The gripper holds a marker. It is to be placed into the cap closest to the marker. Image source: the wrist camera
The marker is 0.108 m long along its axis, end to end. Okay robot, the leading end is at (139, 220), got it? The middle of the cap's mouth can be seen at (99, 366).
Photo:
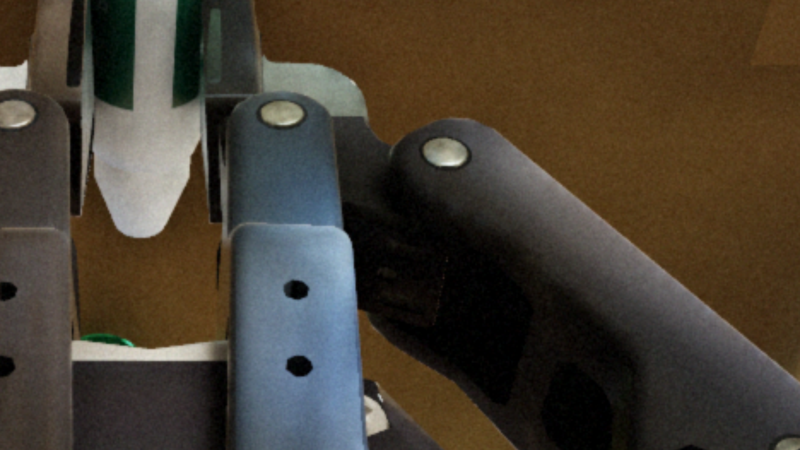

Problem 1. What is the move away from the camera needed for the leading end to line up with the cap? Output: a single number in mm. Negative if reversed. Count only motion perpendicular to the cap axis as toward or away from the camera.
2.5
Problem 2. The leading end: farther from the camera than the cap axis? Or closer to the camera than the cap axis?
closer
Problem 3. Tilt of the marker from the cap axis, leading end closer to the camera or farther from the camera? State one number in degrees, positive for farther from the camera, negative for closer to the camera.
1
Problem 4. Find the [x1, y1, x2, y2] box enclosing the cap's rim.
[57, 335, 141, 398]
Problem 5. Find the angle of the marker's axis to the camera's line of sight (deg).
48
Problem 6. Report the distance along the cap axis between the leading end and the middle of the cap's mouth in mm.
36.0 mm
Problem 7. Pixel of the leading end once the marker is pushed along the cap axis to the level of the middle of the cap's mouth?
(136, 377)
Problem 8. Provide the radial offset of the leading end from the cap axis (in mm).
6.9
